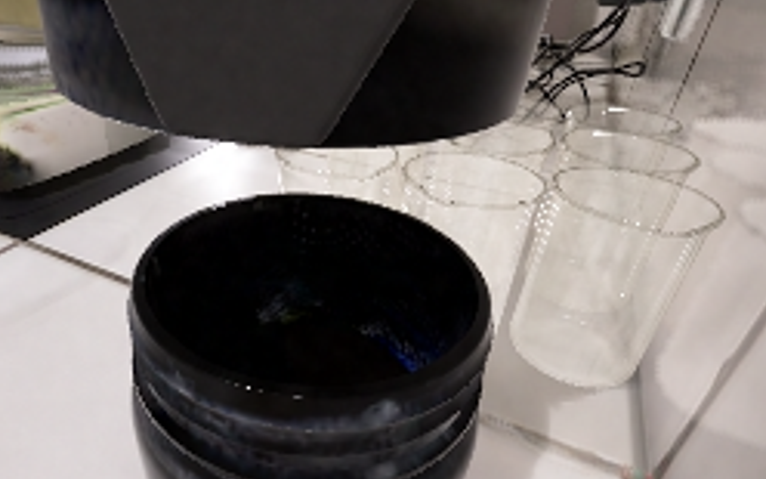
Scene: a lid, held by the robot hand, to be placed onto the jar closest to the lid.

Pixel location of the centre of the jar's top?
[308, 264]
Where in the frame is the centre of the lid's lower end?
[286, 74]
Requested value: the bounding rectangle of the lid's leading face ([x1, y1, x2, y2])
[52, 39, 518, 150]
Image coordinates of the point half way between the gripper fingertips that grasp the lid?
[257, 69]
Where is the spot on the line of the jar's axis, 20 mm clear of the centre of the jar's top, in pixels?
[315, 148]
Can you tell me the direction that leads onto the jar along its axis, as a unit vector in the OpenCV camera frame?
[-0.02, 0.85, 0.52]
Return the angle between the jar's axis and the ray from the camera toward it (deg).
57°
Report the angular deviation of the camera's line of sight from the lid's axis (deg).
78°
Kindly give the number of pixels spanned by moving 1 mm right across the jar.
6.1
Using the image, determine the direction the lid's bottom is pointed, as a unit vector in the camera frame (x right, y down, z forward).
[-0.04, 0.86, 0.52]
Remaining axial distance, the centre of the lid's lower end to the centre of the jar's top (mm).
28.4 mm
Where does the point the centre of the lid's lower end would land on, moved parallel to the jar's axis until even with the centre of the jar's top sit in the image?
[282, 239]
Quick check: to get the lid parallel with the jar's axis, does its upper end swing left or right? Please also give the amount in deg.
Left, 2°
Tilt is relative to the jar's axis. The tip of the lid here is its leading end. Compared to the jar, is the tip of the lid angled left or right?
Left.
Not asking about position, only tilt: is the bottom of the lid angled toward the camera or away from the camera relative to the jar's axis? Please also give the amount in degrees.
0°
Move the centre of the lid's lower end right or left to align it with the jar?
Right
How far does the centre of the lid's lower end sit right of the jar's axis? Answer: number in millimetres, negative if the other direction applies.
-4.7
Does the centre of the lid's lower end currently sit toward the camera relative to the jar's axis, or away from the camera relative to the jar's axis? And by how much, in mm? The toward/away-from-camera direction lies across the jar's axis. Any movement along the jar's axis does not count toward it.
Away, 7.7 mm
